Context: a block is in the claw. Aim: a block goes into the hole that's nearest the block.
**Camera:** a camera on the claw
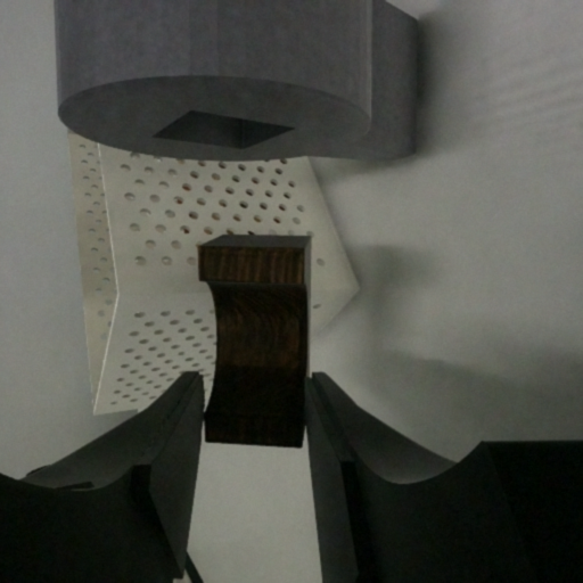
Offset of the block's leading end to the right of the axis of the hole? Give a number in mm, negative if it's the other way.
10.7

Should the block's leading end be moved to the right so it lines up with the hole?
No

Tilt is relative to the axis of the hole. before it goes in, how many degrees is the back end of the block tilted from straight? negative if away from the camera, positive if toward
-9°

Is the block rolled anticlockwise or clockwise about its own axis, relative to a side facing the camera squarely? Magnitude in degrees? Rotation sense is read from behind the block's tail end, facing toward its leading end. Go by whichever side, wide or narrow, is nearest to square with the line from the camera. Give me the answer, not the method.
10 deg anticlockwise

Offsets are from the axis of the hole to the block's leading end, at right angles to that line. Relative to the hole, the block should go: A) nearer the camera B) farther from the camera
B

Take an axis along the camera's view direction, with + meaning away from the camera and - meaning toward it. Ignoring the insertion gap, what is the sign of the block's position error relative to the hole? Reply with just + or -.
-

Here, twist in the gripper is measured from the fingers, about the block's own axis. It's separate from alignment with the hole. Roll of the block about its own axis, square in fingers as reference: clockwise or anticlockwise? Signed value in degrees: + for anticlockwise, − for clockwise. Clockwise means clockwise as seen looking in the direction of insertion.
9
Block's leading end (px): (259, 240)
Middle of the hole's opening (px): (221, 132)
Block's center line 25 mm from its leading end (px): (260, 321)
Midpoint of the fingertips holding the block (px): (257, 367)
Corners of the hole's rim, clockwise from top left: (150, 136), (190, 110), (296, 128), (243, 149)
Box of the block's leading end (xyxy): [196, 233, 311, 247]
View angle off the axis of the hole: 76 deg
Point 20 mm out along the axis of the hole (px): (222, 201)
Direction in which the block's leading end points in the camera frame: [0.01, -0.97, -0.23]
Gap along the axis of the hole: 31.6 mm
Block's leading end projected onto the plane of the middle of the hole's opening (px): (258, 131)
